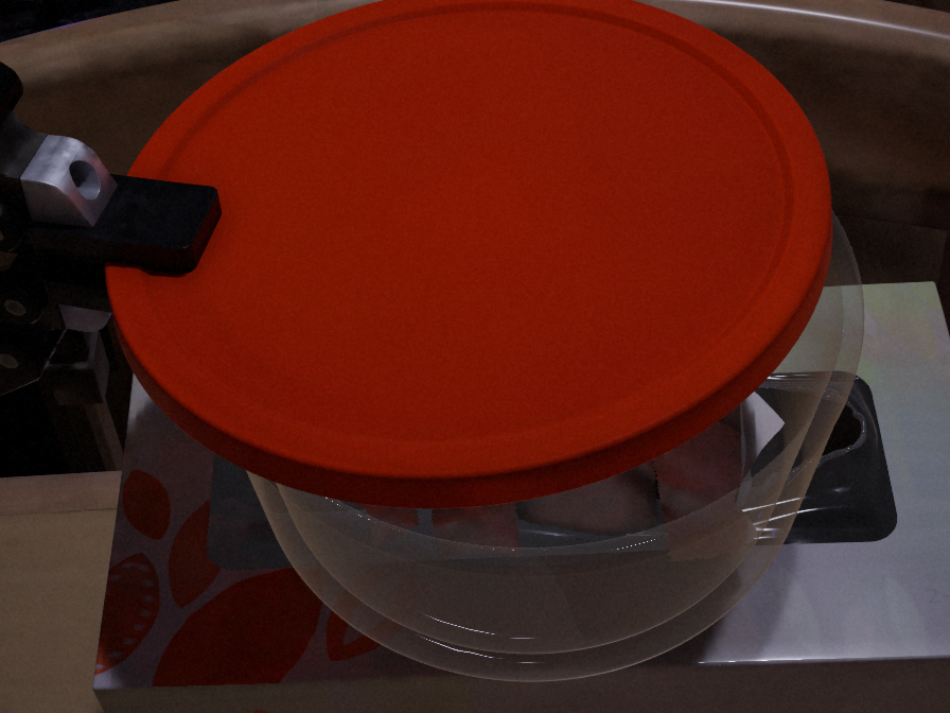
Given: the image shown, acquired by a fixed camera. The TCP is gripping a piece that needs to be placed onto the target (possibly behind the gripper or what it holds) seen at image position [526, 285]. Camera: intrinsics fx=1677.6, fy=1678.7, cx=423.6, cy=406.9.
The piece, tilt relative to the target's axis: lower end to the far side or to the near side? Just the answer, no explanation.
near side

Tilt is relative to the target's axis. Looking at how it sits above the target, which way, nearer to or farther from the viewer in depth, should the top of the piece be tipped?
Toward the viewer

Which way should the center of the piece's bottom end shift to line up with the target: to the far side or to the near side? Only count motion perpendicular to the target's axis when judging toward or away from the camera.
near side

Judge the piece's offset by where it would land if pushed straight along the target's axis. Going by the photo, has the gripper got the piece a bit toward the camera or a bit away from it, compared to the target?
A bit away from the camera, 2.3 mm.

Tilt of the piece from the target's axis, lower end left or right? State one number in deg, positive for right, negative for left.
4

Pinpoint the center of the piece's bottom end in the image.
(464, 227)

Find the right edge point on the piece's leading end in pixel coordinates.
(828, 196)

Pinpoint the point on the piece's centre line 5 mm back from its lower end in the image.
(461, 210)

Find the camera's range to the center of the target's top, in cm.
38.4 cm

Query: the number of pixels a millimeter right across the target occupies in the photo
4.4

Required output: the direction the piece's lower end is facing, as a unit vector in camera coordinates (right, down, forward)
[0.12, 0.66, 0.74]

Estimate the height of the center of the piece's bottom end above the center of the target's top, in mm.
16.9

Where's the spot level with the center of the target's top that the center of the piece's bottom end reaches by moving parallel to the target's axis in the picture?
(466, 279)

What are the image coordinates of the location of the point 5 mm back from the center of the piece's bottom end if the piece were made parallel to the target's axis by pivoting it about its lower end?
(463, 211)
